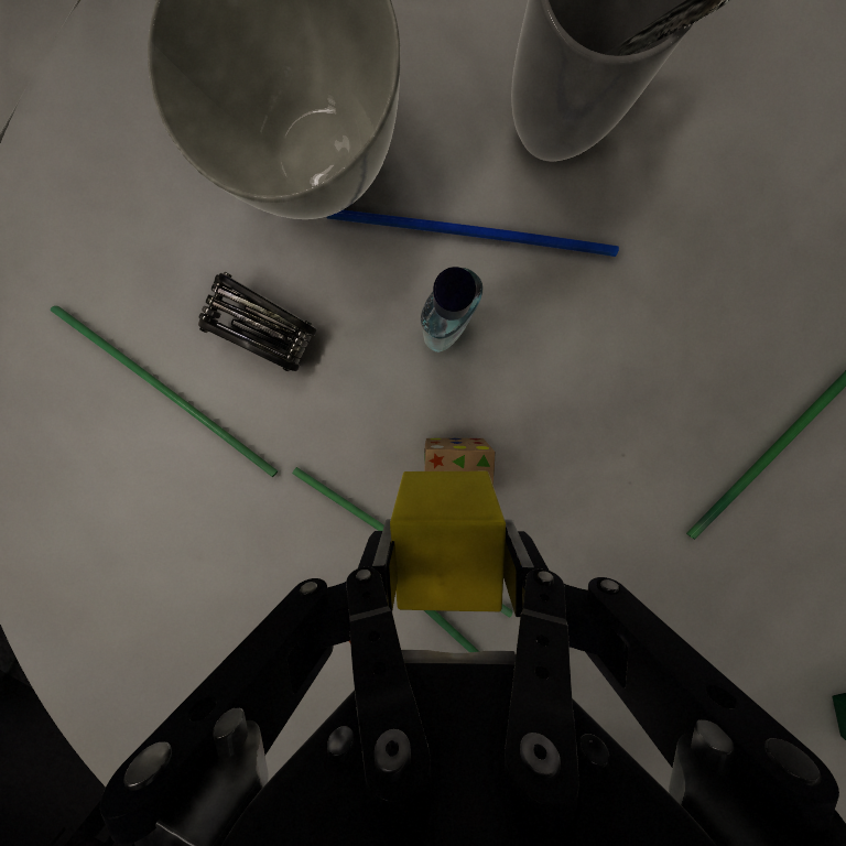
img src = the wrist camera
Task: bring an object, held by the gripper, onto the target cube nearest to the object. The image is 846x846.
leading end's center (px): [446, 507]
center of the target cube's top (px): [459, 484]
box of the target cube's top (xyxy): [423, 449, 495, 518]
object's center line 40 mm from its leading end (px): [447, 554]
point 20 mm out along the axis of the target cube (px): [461, 493]
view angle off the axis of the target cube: 19°
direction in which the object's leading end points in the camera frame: [0.05, -0.30, 0.95]
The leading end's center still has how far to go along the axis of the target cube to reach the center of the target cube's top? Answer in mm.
Hard to tell at this size: roughly 50 to 76 mm. A closer look would settle it.
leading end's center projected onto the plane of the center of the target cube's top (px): [443, 478]
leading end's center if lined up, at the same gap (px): [466, 514]
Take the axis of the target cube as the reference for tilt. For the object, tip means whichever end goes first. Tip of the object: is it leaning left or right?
Right.
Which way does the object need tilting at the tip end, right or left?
Left
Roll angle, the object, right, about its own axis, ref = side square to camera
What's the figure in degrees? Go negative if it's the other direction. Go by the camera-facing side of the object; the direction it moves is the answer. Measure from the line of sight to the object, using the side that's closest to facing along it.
1
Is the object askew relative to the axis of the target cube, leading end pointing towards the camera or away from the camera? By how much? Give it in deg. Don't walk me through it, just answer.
towards, 10°
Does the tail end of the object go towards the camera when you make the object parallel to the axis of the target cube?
yes
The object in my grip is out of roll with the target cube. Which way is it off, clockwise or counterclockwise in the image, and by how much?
Counterclockwise, by 3°.
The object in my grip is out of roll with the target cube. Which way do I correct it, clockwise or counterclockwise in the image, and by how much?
Clockwise, by 3°.
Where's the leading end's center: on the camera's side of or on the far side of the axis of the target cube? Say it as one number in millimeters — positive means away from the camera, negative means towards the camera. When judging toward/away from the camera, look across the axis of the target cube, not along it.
-6.1
